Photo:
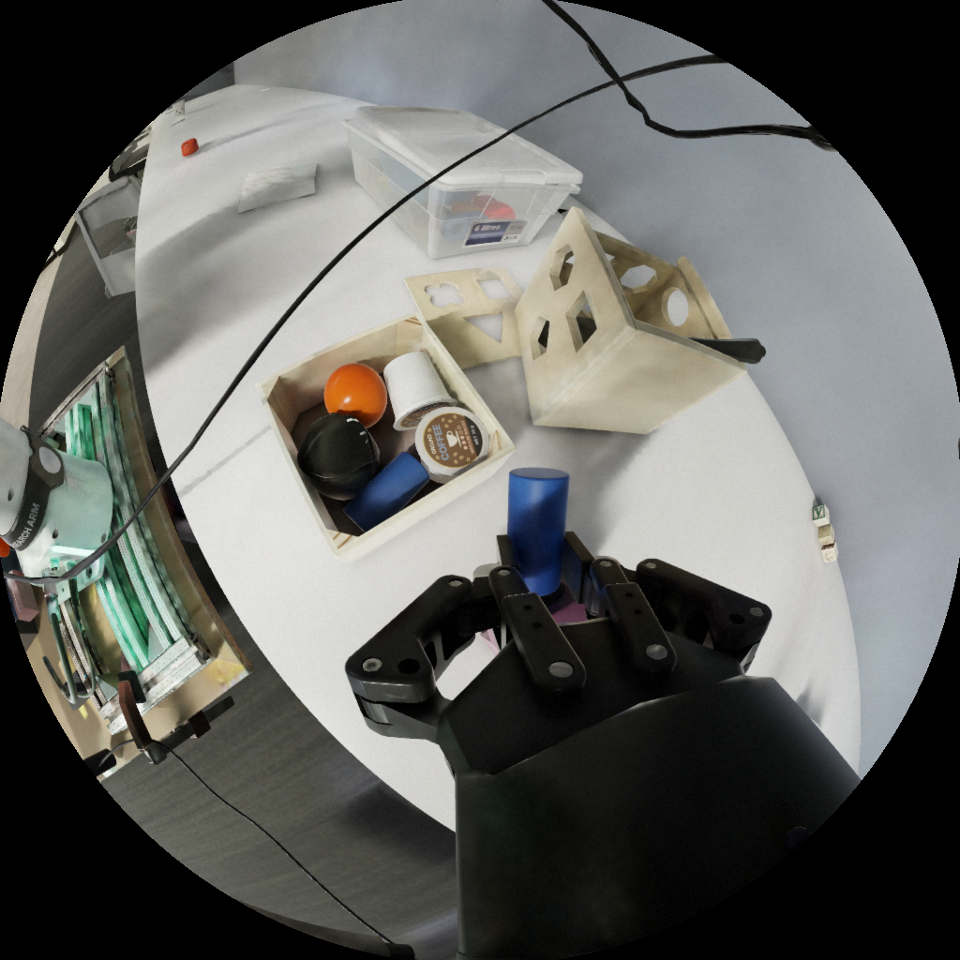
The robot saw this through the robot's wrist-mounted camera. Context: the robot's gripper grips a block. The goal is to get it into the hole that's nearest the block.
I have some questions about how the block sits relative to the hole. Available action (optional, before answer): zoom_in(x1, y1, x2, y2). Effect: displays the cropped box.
zoom_in(380, 460, 630, 710)
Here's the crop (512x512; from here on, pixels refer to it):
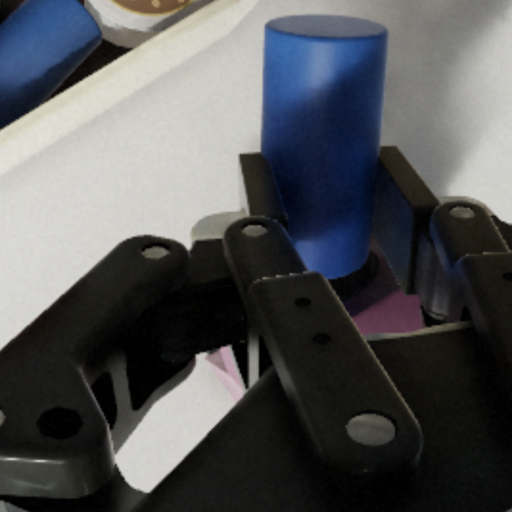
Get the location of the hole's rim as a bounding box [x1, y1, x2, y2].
[263, 244, 374, 306]
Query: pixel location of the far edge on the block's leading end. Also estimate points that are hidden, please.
[306, 225]
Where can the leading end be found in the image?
[312, 251]
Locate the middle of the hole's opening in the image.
[318, 273]
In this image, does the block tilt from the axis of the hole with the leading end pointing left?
yes
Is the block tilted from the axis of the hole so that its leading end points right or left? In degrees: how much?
left, 15 degrees
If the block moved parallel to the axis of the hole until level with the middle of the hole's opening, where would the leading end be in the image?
[318, 277]
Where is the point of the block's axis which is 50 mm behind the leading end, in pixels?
[324, 66]
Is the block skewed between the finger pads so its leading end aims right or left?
left
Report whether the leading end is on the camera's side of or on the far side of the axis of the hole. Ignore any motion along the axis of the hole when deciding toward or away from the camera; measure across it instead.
camera's side
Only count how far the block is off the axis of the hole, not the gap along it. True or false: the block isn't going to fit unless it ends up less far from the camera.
False
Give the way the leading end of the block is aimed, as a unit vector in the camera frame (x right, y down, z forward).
[-0.01, 0.98, 0.22]
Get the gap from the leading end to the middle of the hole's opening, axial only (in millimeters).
8.3 mm
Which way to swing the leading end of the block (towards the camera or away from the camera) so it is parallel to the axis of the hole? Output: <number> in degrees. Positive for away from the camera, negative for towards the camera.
-1
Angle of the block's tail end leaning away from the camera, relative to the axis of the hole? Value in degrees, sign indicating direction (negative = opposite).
-1
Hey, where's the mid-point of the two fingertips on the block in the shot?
[316, 186]
